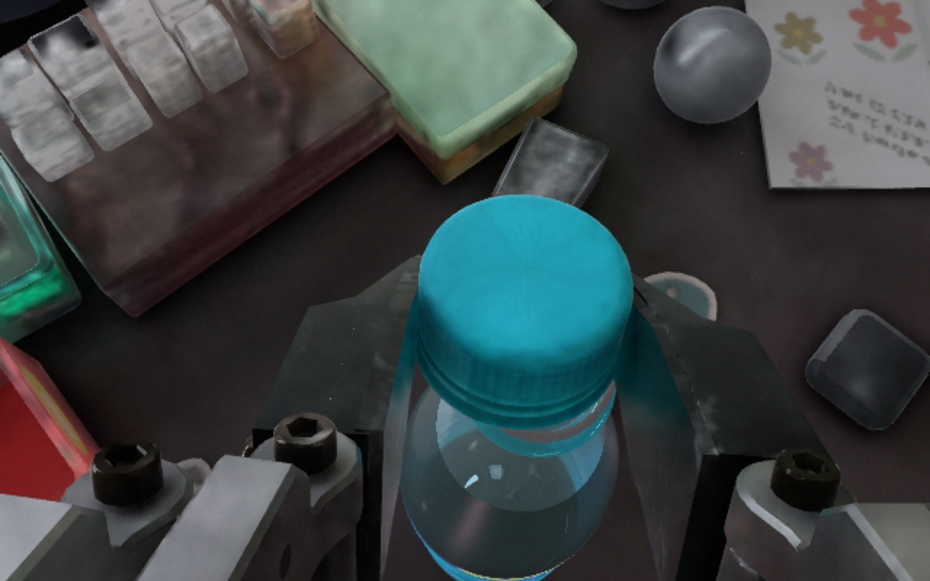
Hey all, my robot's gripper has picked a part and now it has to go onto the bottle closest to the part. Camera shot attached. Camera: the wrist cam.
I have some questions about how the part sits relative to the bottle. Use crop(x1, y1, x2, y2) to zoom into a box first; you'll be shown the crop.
crop(410, 160, 760, 510)
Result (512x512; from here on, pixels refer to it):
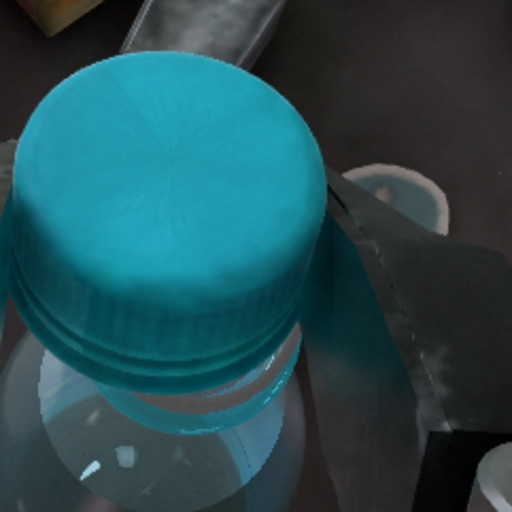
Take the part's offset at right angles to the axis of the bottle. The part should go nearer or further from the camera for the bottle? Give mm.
Further, 3 mm.
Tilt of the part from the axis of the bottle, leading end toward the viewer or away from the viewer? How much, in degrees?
13.7° toward
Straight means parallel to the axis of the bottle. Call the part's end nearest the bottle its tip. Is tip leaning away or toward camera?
toward
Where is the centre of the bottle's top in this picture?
[199, 285]
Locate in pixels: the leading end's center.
[155, 257]
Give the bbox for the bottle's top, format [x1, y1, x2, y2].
[97, 189, 302, 388]
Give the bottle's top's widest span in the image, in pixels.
209
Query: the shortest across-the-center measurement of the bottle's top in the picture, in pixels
196
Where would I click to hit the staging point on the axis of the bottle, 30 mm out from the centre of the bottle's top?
[232, 194]
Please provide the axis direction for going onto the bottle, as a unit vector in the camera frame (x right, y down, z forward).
[-0.01, 0.36, 0.93]
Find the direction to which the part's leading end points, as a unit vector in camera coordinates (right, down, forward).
[-0.04, 0.57, 0.82]
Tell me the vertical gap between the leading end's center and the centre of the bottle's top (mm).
14
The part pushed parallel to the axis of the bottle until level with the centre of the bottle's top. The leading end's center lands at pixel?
[147, 293]
